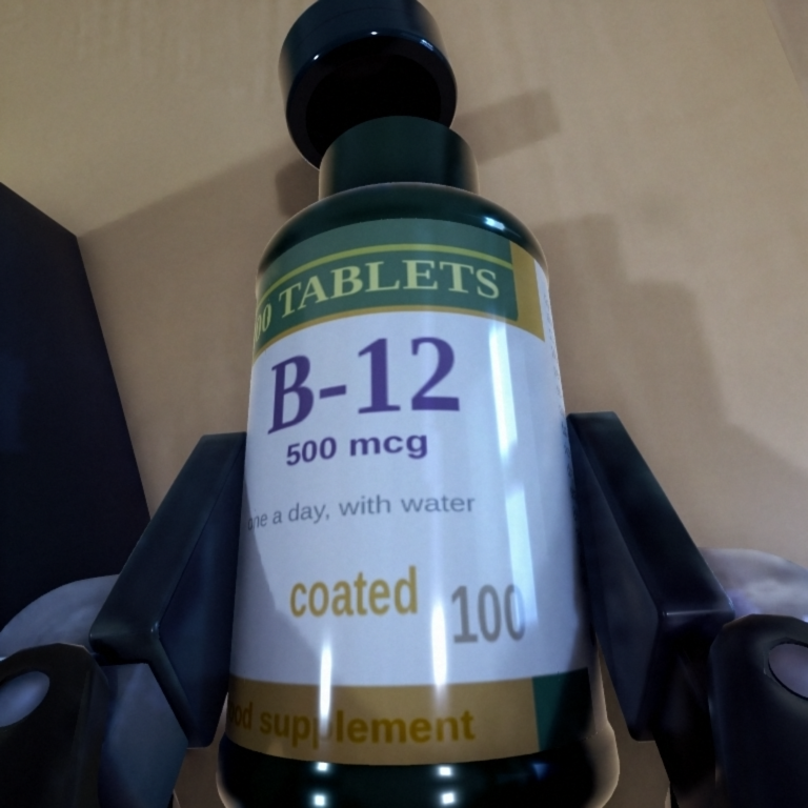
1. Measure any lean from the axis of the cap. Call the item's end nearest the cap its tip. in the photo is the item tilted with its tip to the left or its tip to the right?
right
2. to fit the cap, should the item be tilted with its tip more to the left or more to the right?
left
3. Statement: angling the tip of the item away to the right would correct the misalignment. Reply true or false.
false
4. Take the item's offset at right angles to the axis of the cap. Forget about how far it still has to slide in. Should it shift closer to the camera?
No
